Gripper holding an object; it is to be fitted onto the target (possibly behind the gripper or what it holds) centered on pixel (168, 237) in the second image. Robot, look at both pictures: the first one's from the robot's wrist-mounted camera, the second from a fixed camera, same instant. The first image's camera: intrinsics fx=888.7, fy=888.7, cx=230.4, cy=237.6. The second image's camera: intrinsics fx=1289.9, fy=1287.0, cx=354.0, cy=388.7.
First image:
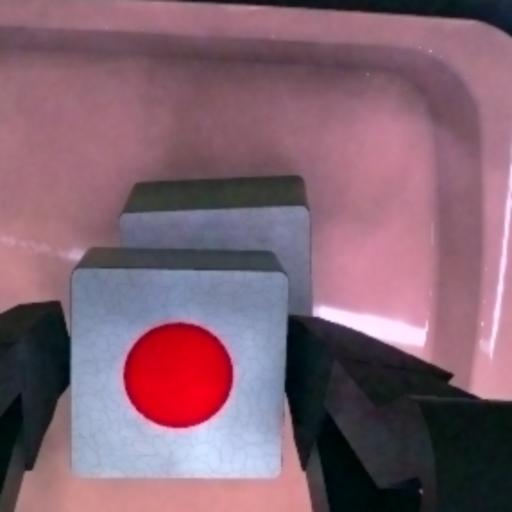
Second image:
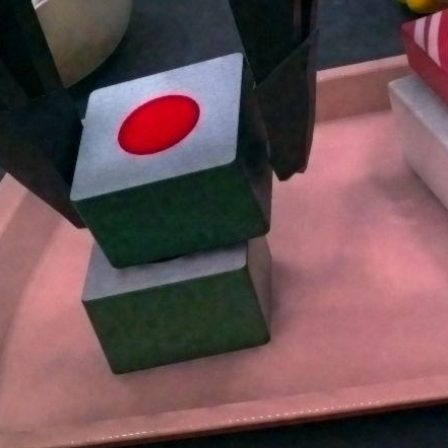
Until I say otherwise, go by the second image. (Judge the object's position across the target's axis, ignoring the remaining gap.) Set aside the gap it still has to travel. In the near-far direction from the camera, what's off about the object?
It's too far from the camera.
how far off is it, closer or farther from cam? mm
farther, 5 mm
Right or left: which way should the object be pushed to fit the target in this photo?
It should be pushed to the left.
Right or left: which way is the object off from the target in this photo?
It's off to the right.
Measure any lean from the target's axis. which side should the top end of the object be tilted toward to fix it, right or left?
right
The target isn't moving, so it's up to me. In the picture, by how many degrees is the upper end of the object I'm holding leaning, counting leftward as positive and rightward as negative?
7°
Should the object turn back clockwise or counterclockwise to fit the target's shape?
counterclockwise
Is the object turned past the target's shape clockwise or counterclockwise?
clockwise
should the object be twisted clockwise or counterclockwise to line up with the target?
counterclockwise
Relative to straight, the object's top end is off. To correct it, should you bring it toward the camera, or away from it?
away
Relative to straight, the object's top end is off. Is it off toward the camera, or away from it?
toward
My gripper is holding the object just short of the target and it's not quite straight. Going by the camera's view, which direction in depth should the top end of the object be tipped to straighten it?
Away from the camera
